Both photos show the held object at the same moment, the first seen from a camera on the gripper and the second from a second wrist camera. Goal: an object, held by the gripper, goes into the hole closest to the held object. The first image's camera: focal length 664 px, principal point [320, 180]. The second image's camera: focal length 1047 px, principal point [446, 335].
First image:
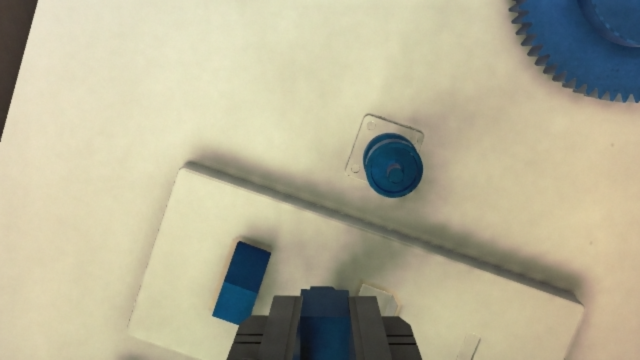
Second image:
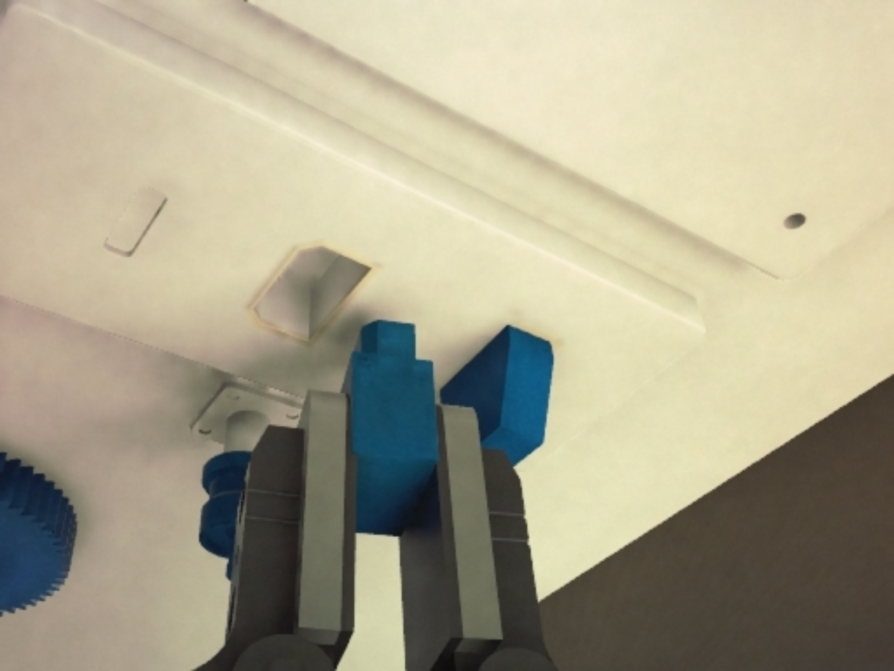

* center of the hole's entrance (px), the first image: [369, 323]
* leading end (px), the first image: [325, 316]
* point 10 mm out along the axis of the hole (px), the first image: [371, 338]
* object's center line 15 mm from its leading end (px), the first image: [325, 340]
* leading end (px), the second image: [378, 354]
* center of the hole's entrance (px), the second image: [307, 294]
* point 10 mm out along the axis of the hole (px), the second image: [306, 343]
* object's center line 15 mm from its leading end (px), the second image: [379, 433]
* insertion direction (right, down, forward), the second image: [-0.06, -0.76, 0.64]
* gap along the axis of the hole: 6.5 mm
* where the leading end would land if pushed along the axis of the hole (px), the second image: [377, 323]
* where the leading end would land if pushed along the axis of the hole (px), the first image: [325, 307]
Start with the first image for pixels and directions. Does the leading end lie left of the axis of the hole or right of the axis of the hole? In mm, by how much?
11.7 mm left
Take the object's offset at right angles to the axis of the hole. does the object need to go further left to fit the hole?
no
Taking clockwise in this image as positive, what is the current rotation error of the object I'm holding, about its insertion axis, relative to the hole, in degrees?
-19°
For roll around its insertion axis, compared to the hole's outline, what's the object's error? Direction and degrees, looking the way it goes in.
Counterclockwise 19°
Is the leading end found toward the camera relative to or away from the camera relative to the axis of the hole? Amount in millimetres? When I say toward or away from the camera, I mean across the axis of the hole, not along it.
5.5 mm toward
